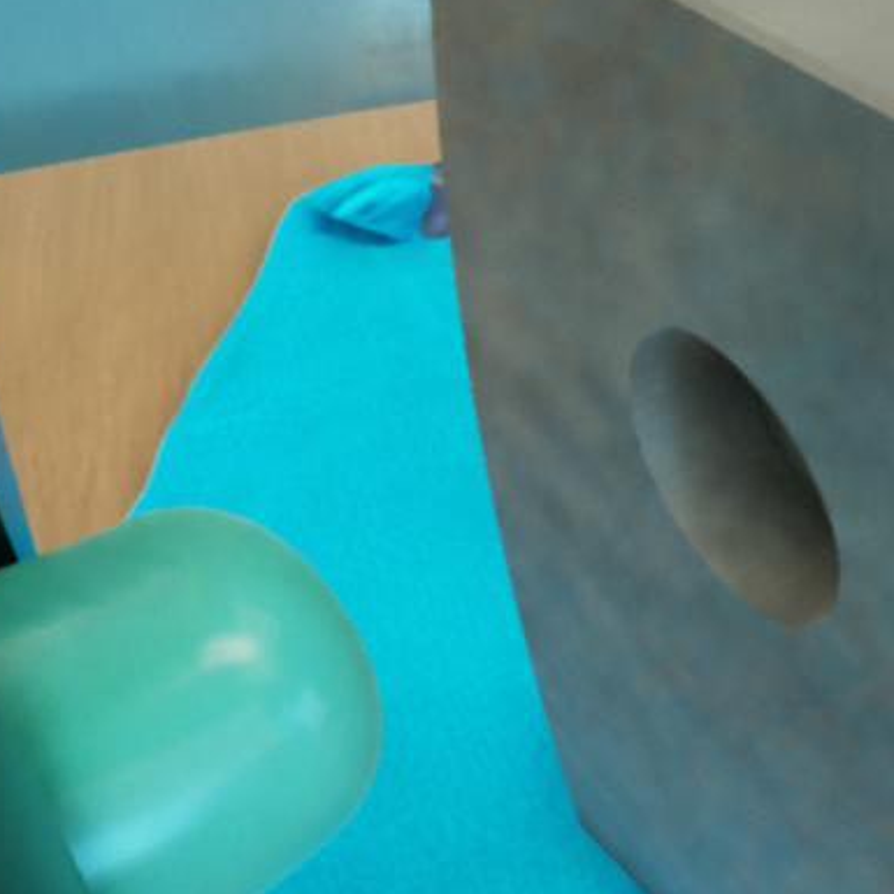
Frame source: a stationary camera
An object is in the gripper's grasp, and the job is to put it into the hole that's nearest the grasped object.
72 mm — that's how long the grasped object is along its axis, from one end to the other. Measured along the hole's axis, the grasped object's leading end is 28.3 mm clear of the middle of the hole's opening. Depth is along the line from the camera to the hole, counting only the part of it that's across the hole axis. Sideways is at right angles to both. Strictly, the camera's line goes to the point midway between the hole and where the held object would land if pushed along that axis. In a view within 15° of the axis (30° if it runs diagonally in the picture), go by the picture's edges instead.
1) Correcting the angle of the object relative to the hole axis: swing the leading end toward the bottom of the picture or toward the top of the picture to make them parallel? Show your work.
Leading end at (364,647)
20 mm back along its center line: (82,734)
If it were straight, that would be at (98,780)
The difference has a component of 48.5 px toward the top of the picture
At about 17.78 px/mm, that's 48.5 / 17.78 = 2.7 mm
Its back end leans asin(2.7 / 20) = 8° that way, so its leading end points toward the bottom of the picture
=> up
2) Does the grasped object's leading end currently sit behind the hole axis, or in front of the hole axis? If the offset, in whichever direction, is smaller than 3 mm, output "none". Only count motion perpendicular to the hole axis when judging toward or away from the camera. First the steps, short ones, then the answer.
Leading end at (364,647), hole at (725,482)
Gap along the axis ≈ 28.3 mm
Pushed straight in, it lands at (705,469)
Its miss has a component of 11.0 px away from the viewer
Scale that way ≈ 5.96 px/mm
Offset = 11.0 / 5.96 = 1.8 mm
=> none
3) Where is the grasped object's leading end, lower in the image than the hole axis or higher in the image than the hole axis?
higher
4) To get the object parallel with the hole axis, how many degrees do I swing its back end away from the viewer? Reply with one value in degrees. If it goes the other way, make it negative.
-4
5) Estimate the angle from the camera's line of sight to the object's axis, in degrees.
88 degrees
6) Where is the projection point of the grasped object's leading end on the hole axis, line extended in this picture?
(379,667)
